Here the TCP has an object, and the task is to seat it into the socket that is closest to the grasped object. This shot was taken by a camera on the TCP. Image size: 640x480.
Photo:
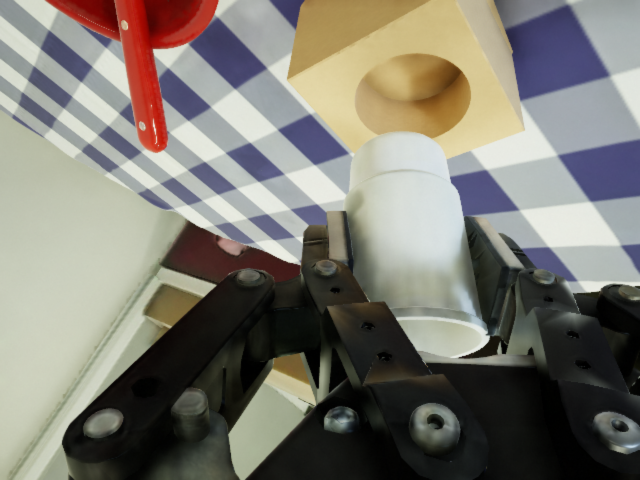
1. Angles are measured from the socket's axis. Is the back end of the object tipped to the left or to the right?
right
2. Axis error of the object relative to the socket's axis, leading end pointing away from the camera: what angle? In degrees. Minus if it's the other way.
-5
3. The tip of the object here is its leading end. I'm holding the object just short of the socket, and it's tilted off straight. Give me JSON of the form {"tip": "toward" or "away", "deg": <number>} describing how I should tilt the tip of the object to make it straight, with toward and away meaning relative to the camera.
{"tip": "away", "deg": 5}
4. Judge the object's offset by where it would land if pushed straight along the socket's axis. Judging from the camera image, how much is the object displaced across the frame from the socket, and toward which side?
5 mm toward the left
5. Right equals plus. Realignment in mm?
5 mm
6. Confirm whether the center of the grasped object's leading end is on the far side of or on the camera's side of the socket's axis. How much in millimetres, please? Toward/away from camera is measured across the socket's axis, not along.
Camera's side, 1 mm
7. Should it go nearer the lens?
No
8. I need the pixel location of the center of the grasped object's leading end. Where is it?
(397, 155)
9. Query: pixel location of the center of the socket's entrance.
(411, 101)
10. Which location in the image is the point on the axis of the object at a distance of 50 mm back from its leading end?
(405, 283)
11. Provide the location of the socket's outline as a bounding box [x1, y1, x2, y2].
[354, 53, 470, 142]
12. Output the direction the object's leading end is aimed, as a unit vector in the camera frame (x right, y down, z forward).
[0.02, -0.88, 0.48]
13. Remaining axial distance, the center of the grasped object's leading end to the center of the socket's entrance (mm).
29 mm
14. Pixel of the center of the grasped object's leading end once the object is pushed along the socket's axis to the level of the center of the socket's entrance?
(397, 99)
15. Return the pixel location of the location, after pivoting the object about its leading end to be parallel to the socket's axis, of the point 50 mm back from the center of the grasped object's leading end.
(395, 278)
